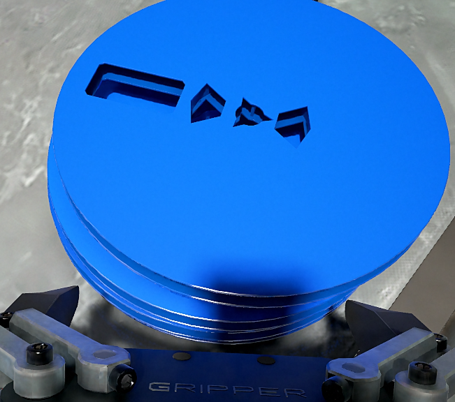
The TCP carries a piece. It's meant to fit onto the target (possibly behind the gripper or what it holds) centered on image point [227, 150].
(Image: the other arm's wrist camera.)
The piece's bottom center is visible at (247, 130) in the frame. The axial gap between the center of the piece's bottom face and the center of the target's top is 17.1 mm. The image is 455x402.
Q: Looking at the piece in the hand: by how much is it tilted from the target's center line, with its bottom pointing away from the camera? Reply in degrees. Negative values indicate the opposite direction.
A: -1

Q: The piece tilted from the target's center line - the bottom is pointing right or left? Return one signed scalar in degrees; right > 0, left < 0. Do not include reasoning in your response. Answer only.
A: 0

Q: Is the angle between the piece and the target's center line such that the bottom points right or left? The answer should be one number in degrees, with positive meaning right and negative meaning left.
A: 0

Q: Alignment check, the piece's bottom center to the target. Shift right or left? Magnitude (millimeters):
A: 8.0 mm left

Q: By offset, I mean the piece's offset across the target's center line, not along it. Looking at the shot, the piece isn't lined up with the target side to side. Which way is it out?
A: Right
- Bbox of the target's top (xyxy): [46, 28, 409, 321]
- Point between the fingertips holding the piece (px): (244, 19)
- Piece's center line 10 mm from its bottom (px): (249, 116)
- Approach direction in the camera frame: [-0.02, 0.53, 0.85]
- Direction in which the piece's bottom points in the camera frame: [-0.01, 0.54, 0.84]
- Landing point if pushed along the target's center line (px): (243, 152)
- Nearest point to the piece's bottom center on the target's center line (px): (230, 128)
